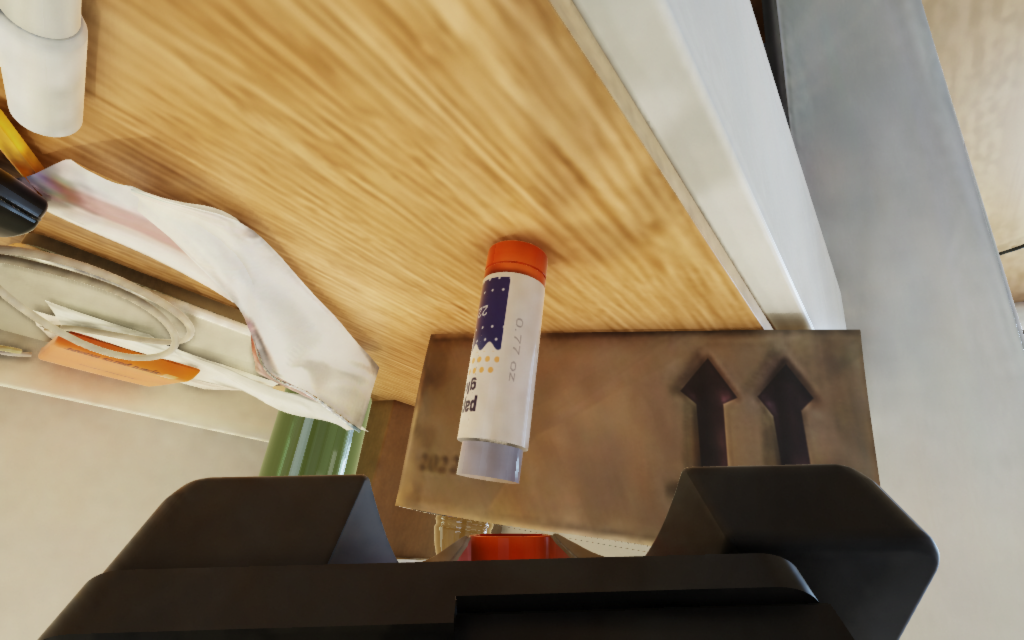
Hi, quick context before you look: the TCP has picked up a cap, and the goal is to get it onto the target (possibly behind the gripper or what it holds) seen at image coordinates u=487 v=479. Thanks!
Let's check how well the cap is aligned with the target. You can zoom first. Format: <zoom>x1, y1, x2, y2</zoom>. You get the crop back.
<zoom>420, 420, 630, 630</zoom>
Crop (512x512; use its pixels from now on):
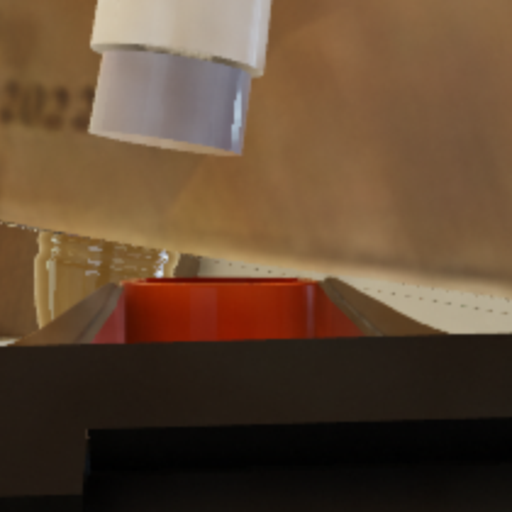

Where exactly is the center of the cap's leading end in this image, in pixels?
[220, 280]

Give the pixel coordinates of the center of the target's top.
[164, 143]

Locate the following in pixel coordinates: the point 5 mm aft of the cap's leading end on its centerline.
[220, 321]

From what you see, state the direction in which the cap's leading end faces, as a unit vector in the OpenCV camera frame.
[0.00, -0.92, 0.38]

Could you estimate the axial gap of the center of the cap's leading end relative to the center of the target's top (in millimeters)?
16.2 mm

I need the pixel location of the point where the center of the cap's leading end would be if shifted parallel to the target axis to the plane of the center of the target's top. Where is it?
[237, 153]

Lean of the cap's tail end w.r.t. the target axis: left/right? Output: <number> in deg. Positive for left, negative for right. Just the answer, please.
-8

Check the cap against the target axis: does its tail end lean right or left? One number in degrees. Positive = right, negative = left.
8

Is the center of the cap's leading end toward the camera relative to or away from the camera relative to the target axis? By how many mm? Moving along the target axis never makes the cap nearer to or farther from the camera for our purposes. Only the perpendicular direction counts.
Unclear from this view: probably between 21.0 mm toward and 0.0 mm. A closer look or another angle would help.

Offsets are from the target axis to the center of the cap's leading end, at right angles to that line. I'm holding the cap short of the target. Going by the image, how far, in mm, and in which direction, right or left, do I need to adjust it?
10.3 mm, left

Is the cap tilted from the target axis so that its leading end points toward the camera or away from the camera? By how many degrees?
0 degrees

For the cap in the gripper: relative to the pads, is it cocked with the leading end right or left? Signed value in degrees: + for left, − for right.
-1
